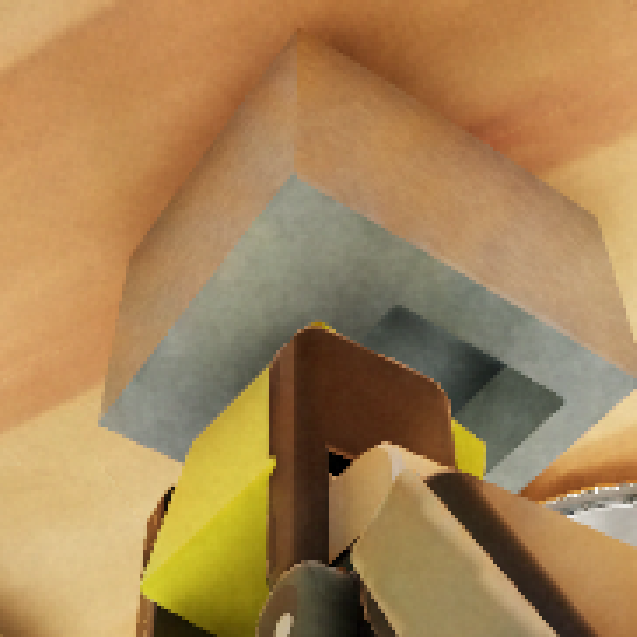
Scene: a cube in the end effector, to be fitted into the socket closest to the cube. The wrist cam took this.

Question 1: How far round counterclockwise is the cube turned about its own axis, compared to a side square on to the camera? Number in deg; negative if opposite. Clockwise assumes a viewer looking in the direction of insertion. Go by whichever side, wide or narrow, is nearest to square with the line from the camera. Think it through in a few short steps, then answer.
Across its leading end, its midline runs from [250, 381] to [418, 500]
Square to the camera, that would run from [231, 418] to [442, 466]
So it's rolled about 29° clockwise
=> -29
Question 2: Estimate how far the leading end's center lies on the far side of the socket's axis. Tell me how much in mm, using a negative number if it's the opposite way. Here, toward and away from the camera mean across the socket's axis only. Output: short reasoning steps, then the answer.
Leading end at [336, 442], socket at [417, 420]
Gap along the axis ≈ 8.2 mm
Pushed straight in, it lands at [336, 401]
Its miss has a component of 23.7 px toward the camera
Scale that way ≈ 5.19 px/mm
Offset = 23.7 / 5.19 = 4.6 mm
=> -4.6
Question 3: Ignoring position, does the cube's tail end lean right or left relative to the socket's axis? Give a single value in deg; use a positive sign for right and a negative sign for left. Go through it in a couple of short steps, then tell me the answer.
Leading end at [336, 442]
10 mm back along its center line: [325, 491]
If it were straight, that would be at [337, 497]
The difference has a component of 11.6 px left
At about 7.77 px/mm, that's 11.6 / 7.77 = 1.5 mm
Its tail end leans asin(1.5 / 10) = 9° that way, so its leading end points right
=> -9
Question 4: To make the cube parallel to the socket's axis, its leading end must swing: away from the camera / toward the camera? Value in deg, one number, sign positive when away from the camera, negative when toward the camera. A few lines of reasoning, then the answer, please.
Leading end at [336, 442]
10 mm back along its center line: [325, 491]
If it were straight, that would be at [337, 497]
The difference has a component of 5.3 px toward the camera
At about 5.31 px/mm, that's 5.3 / 5.31 = 1.0 mm
Its tail end leans asin(1.0 / 10) = 6° that way, so its leading end points away from the camera
=> -6
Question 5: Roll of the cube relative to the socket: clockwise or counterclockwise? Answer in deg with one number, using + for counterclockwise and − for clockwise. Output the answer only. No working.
-3
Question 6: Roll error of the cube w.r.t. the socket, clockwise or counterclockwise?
Clockwise
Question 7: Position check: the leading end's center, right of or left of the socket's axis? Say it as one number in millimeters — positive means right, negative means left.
-11.4
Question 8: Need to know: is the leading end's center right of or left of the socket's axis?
Left
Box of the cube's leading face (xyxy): [189, 313, 490, 553]
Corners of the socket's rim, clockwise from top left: [396, 302], [568, 400], [435, 520], [268, 440]
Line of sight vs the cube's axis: 40°
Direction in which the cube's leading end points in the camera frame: [0.16, -0.63, 0.76]
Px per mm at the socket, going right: 7.0
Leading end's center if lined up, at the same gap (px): [421, 461]
